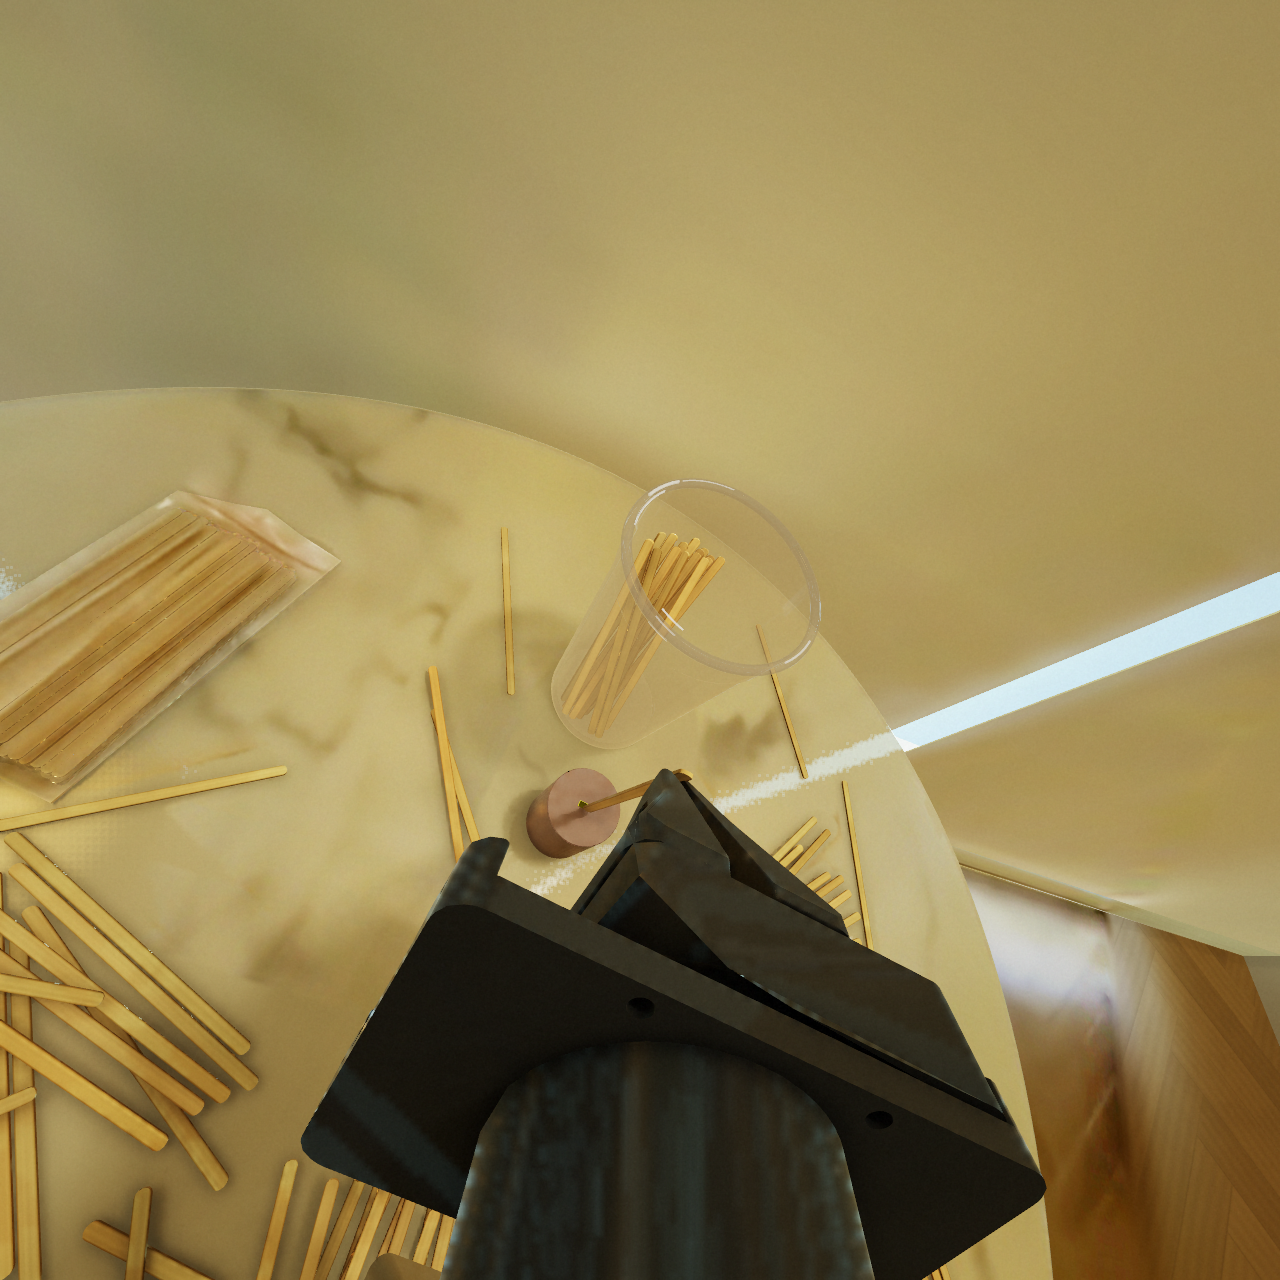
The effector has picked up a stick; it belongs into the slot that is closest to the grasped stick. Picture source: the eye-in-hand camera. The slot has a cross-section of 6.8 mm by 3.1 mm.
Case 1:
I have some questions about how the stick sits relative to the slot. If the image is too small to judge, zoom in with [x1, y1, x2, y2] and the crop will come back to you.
[540, 770, 640, 870]
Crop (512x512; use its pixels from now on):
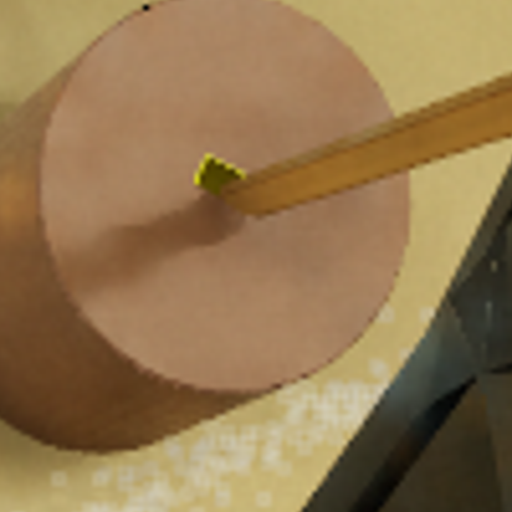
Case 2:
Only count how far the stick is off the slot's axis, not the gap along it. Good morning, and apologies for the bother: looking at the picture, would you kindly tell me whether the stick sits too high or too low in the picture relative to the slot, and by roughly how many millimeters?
Too low, by 2 mm
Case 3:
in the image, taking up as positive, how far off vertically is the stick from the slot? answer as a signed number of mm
-2 mm
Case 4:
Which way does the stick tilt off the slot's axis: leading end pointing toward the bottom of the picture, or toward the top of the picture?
up
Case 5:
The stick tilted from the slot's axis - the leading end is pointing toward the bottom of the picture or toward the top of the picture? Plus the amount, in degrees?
up, 7 degrees
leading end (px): (237,202)
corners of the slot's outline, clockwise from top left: (207,156), (265,185), (254,213), (196,184)
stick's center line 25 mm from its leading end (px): (300,180)
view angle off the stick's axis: 14 degrees
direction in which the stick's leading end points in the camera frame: [-0.32, 0.36, 0.87]
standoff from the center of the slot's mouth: 0 mm
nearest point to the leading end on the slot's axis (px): (231,184)
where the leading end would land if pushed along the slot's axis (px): (236,203)
